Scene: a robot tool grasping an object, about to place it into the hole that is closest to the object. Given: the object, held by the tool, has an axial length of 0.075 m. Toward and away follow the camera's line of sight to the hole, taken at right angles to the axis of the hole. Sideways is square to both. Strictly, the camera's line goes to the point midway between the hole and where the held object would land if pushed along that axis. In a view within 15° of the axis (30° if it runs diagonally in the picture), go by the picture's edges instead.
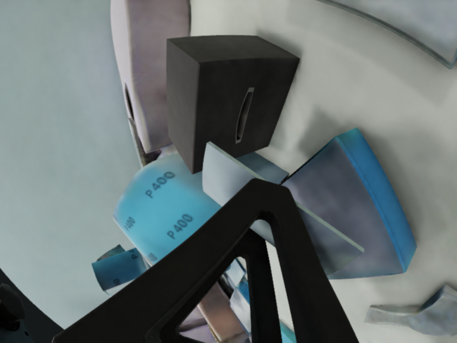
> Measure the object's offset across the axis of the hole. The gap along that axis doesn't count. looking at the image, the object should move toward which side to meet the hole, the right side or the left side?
the right side
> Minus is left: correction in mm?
32.8 mm
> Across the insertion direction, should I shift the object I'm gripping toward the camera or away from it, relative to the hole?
I should shift it away from the camera.
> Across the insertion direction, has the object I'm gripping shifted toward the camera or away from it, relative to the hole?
It has shifted toward the camera.
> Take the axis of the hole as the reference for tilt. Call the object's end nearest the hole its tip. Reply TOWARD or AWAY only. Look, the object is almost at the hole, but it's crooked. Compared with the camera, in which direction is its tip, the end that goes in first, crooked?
TOWARD
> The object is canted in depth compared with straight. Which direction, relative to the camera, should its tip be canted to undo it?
Away from the camera
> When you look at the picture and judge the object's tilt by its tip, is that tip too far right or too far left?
The tip is too far left.
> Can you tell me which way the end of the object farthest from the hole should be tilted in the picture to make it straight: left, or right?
Left
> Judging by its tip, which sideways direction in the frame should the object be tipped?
Right
